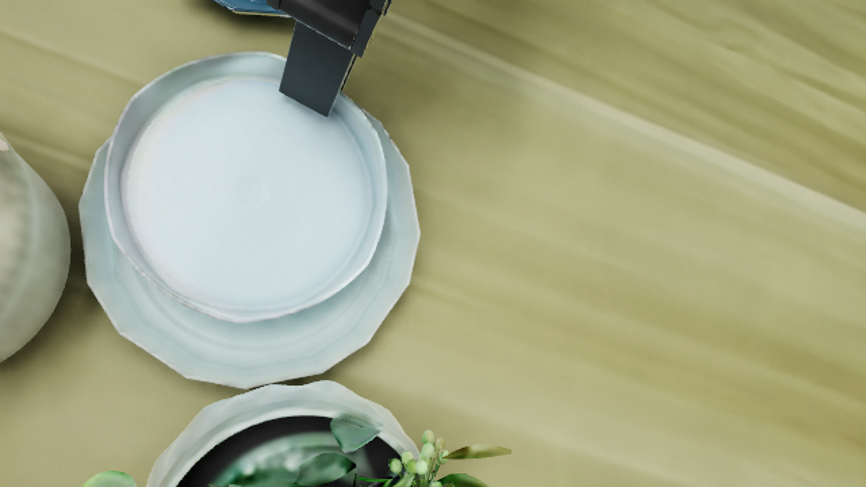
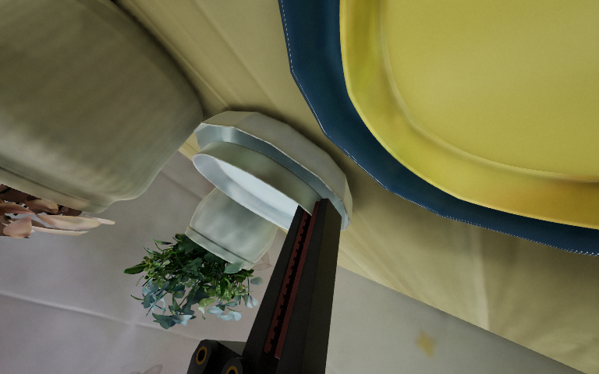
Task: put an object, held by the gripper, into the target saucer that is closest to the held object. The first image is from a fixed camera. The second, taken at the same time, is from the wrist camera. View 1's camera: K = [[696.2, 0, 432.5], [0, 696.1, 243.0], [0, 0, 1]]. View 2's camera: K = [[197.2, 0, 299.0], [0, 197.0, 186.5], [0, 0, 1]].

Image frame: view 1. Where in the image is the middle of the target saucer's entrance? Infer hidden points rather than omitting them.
(259,219)

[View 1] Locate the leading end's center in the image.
(252,191)

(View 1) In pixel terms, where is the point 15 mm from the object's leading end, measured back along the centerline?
(252,183)

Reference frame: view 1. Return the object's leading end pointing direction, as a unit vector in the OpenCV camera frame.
[-0.26, 0.15, 0.95]

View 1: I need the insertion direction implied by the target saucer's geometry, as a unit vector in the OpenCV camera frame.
[-0.24, 0.16, 0.96]

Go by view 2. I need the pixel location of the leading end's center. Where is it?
(271,186)

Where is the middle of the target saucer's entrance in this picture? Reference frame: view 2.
(270,188)

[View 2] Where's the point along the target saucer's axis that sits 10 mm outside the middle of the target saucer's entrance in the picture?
(264,198)

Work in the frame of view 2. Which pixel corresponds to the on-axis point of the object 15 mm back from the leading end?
(260,202)

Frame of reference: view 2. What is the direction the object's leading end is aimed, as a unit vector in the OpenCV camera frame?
[0.46, -0.81, 0.35]

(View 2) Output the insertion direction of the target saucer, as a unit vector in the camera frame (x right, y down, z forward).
[0.47, -0.80, 0.36]

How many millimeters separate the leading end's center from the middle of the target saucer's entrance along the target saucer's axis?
2 mm

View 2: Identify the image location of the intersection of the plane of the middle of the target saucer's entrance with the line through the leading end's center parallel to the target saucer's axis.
(272,184)

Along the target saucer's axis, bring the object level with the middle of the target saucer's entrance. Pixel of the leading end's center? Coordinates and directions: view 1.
(252,192)

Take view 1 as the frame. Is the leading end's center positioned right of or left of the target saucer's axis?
Left

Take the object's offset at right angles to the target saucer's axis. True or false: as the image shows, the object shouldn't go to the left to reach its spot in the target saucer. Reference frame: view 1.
True

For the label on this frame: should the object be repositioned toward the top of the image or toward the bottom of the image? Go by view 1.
Bottom

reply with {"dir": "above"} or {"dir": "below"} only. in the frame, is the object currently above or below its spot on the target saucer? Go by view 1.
{"dir": "above"}
